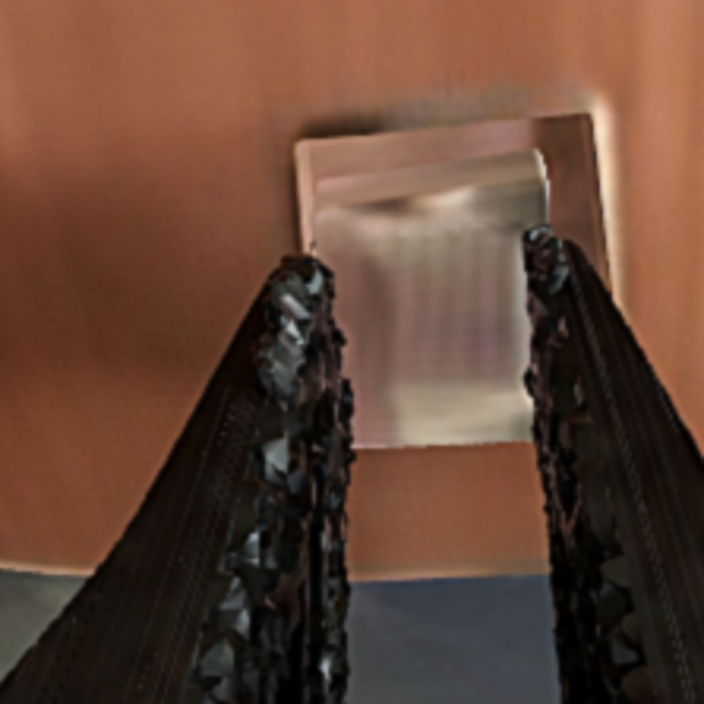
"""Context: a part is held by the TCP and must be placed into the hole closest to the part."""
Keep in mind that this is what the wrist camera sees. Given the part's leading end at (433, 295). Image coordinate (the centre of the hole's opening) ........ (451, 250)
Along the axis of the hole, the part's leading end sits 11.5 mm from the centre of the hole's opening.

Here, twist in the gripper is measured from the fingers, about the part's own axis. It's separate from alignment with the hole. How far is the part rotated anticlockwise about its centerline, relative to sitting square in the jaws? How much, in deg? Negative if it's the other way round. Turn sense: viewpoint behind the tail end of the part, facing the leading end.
-1

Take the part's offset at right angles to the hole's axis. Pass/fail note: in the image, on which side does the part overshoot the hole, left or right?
Left

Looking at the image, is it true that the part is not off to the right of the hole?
Yes

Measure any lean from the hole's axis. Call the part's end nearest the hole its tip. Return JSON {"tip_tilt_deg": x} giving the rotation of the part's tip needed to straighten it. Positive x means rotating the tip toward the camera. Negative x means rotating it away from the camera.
{"tip_tilt_deg": -8}

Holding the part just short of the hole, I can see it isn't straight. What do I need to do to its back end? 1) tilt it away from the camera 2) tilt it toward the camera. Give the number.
2

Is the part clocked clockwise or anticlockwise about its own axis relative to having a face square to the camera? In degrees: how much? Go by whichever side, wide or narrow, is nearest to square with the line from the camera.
4° anticlockwise

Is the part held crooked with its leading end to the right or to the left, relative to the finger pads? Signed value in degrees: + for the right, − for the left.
0

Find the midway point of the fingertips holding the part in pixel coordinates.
(428, 282)

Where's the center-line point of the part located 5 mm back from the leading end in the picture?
(433, 328)

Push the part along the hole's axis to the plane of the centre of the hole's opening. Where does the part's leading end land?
(432, 243)

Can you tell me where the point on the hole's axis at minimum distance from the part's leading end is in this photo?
(454, 303)

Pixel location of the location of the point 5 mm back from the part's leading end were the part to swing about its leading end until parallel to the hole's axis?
(434, 322)

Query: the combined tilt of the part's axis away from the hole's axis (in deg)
8
